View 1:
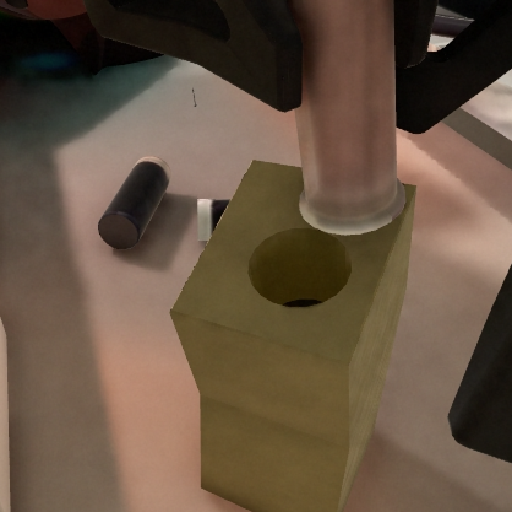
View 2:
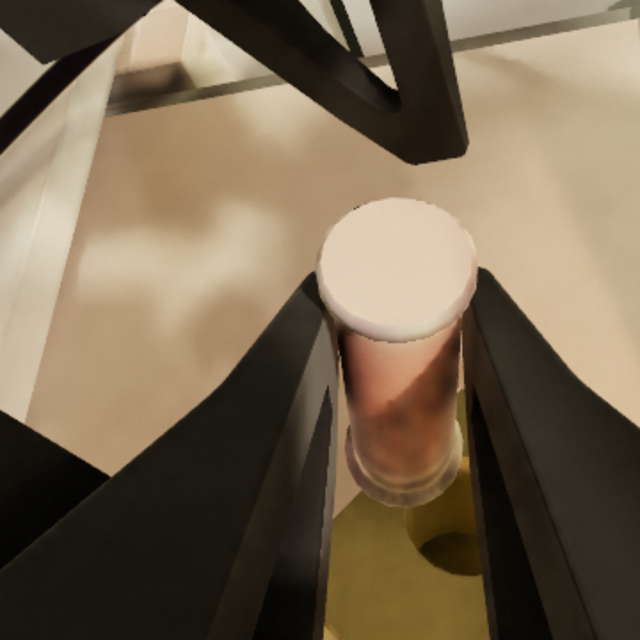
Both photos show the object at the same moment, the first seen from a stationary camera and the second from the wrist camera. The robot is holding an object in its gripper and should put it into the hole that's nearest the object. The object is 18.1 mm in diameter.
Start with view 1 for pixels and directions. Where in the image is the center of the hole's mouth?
(298, 266)
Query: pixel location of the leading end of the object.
(351, 204)
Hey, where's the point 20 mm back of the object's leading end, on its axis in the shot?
(344, 110)
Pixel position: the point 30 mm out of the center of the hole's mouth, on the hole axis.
(287, 160)
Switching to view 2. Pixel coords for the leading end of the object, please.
(404, 448)
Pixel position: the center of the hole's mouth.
(466, 512)
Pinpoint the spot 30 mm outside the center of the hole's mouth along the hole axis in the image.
(475, 406)
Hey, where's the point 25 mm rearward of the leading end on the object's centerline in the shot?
(401, 374)
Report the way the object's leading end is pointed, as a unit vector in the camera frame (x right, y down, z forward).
[0.02, 0.67, 0.74]
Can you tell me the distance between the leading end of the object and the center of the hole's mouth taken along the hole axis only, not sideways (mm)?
15.5
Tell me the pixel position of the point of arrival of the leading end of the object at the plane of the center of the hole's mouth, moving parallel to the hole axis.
(403, 500)
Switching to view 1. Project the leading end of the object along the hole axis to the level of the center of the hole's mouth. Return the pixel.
(351, 256)
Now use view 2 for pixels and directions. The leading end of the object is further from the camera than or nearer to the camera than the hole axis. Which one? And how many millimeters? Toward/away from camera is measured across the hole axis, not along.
1.4 mm further
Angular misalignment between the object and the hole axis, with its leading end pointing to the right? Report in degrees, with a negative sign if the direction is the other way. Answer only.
0
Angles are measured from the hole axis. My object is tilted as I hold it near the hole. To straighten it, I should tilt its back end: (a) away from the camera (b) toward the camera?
a
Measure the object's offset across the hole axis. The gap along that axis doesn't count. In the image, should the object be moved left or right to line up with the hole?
Right
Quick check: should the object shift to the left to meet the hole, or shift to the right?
It should shift to the right.
